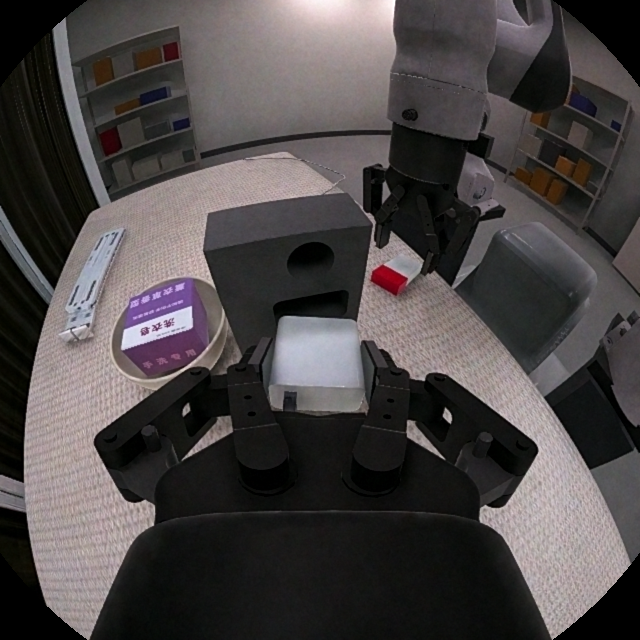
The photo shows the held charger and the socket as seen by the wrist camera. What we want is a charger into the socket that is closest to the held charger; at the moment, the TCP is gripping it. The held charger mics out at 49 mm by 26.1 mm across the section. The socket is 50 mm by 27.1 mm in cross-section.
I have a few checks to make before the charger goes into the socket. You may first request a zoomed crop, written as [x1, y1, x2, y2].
[230, 260, 410, 440]
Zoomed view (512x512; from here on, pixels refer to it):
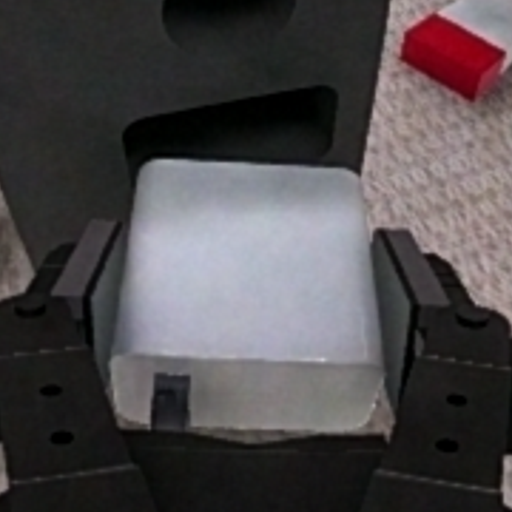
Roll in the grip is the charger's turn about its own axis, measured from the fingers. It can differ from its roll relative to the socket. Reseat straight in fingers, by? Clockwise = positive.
-2°
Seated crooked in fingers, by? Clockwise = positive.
+2°
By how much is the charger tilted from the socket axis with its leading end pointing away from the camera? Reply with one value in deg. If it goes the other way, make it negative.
11
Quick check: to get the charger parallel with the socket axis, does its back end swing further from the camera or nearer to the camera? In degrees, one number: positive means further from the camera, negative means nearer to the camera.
11
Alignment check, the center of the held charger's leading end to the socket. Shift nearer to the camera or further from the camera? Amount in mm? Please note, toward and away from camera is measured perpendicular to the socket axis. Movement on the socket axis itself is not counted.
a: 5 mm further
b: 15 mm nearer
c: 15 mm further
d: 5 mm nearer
d
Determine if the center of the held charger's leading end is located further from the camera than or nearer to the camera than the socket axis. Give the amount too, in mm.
5 mm further
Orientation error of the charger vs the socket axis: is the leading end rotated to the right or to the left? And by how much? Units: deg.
13° right
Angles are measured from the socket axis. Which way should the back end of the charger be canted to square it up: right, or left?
It should be canted right.
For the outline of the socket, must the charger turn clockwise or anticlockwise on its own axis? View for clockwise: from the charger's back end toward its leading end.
Anticlockwise
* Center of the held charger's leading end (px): (248, 204)
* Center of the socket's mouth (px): (233, 141)
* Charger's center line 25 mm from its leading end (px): (247, 293)
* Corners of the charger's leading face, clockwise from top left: (137, 156), (366, 168), (348, 247), (142, 237)
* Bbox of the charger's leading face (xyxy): [137, 156, 366, 247]
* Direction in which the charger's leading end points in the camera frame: [0.01, -0.69, 0.73]
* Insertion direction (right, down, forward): [-0.26, -0.75, 0.61]
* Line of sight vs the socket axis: 50°
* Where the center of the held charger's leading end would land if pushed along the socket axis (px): (232, 154)
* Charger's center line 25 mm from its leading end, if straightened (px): (279, 299)
